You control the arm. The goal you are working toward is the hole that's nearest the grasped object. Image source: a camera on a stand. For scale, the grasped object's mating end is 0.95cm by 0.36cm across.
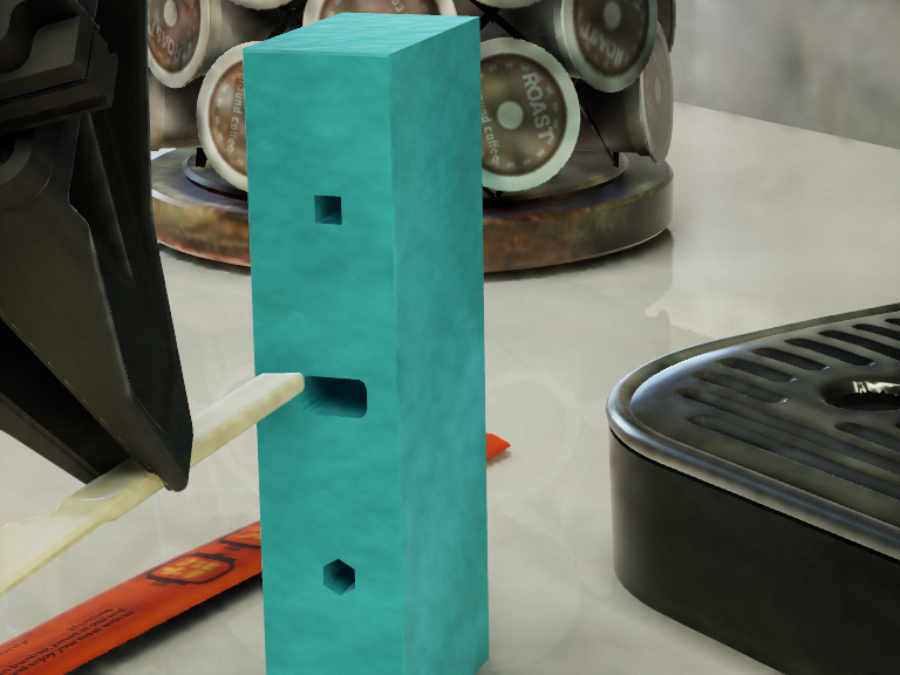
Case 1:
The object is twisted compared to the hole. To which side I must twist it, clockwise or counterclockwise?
Clockwise
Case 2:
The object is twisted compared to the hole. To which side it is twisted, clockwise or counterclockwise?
Counterclockwise
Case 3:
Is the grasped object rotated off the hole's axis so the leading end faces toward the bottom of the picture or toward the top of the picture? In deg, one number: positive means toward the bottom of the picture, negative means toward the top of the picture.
0
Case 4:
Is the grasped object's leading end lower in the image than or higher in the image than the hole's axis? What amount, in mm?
Higher, 5 mm
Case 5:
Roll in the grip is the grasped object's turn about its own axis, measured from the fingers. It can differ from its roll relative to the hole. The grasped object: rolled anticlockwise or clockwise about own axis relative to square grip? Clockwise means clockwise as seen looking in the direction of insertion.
Clockwise
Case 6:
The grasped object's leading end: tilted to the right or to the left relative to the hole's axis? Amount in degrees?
0°
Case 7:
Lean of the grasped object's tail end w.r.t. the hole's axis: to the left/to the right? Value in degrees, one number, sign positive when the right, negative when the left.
0
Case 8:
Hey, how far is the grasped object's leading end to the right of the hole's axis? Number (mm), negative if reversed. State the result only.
-6
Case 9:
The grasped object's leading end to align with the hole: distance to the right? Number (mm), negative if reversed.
6
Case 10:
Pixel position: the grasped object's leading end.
[284, 380]
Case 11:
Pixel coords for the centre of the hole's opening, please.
[333, 396]
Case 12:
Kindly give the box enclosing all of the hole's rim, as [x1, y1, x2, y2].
[300, 375, 367, 418]
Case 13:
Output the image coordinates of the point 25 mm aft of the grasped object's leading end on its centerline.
[230, 416]
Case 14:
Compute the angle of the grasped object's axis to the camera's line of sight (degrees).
27°
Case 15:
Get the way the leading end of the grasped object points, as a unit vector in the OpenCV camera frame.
[0.33, -0.24, 0.91]
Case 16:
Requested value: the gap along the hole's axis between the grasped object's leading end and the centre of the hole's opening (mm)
10 mm
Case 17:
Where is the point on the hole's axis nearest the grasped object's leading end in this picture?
[314, 410]
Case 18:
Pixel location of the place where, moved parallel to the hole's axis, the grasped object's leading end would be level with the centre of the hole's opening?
[304, 367]
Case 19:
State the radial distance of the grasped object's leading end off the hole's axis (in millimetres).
8 mm
